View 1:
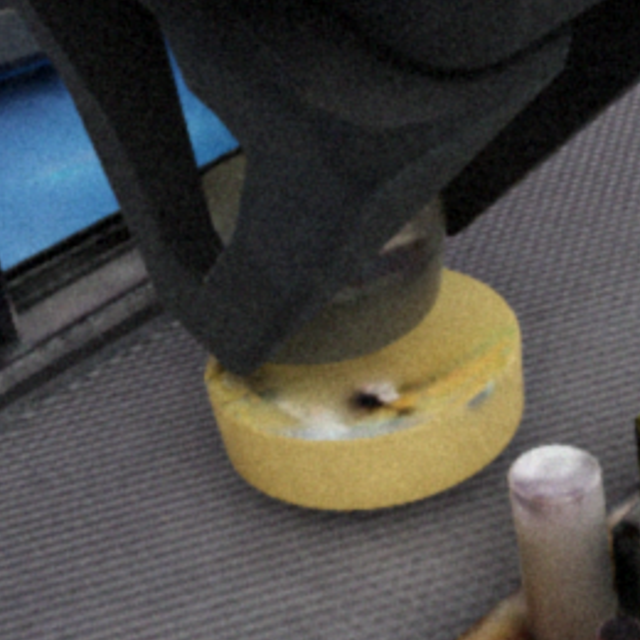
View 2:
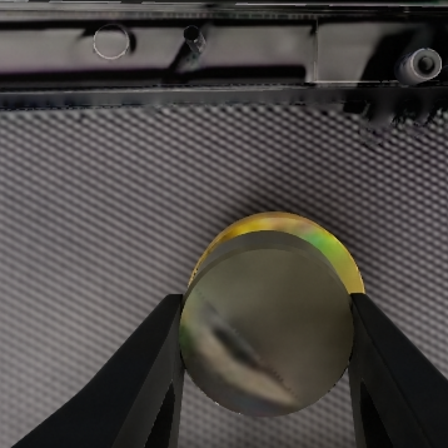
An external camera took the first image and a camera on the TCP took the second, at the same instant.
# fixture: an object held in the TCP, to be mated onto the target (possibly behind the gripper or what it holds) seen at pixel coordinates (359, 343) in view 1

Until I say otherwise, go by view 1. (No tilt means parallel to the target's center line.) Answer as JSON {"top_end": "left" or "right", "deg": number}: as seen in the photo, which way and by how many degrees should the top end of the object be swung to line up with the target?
{"top_end": "left", "deg": 4.3}

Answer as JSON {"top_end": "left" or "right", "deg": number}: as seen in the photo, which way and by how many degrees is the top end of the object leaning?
{"top_end": "right", "deg": 4.3}

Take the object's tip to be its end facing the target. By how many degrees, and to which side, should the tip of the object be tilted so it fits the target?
4.3° to the right

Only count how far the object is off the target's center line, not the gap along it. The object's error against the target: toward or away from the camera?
Away

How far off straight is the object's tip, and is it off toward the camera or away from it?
8.1°, away from the camera

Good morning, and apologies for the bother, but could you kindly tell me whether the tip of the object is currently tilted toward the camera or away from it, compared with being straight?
Away

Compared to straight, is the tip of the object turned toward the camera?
No

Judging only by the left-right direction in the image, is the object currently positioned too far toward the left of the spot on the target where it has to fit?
Yes

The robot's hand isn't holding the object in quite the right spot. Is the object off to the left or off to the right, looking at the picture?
It's off to the left.
